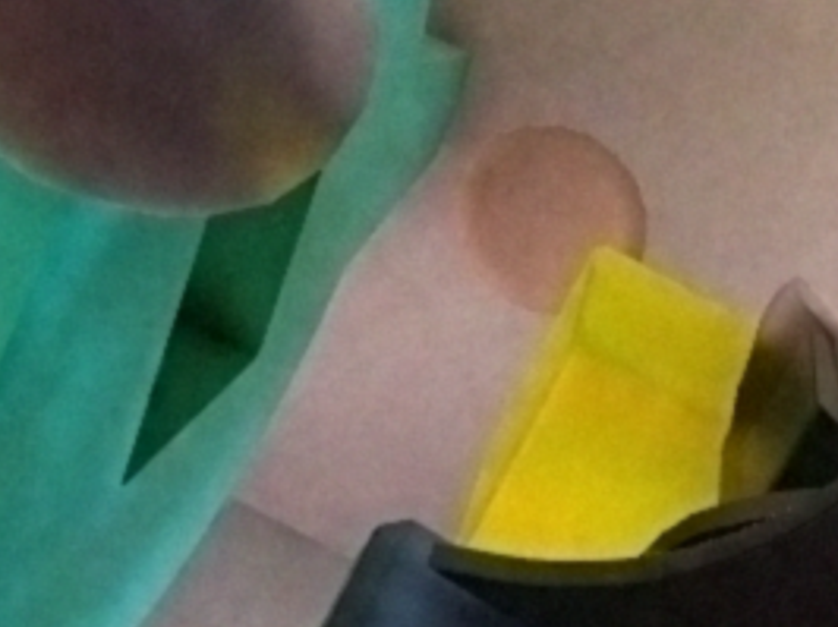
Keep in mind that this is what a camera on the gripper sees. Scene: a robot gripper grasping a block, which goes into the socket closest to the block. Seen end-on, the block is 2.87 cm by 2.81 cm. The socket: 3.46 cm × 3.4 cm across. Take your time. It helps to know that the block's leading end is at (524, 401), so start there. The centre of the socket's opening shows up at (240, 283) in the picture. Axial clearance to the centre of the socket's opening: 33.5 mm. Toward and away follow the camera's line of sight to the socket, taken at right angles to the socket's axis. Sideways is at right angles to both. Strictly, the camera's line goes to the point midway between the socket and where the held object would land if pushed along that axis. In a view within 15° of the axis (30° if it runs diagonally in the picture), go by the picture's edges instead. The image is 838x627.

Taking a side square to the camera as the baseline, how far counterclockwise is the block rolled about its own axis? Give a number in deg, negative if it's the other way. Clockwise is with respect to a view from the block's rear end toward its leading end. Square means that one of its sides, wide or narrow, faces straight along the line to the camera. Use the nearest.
+26
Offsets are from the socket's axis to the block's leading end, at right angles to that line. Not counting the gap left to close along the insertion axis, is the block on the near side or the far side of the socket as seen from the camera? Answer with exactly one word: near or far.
near
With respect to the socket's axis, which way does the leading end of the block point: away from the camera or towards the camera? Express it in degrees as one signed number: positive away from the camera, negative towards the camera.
-7
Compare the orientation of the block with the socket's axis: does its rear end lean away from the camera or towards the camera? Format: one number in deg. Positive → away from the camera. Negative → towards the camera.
+7
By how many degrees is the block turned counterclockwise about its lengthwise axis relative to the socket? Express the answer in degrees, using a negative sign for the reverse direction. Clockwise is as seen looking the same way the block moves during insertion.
-2
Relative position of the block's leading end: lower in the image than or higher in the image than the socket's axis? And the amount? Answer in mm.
Higher, 1.9 mm
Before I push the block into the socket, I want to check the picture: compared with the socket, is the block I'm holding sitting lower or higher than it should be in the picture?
higher
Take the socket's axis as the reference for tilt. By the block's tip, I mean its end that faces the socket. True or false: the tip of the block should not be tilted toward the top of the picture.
True
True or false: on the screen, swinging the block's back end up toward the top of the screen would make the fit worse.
False
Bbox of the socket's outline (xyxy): [118, 108, 343, 491]
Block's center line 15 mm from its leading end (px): (656, 475)
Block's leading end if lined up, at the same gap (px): (518, 418)
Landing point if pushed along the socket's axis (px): (241, 263)
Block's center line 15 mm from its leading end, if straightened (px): (662, 467)
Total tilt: 8 degrees
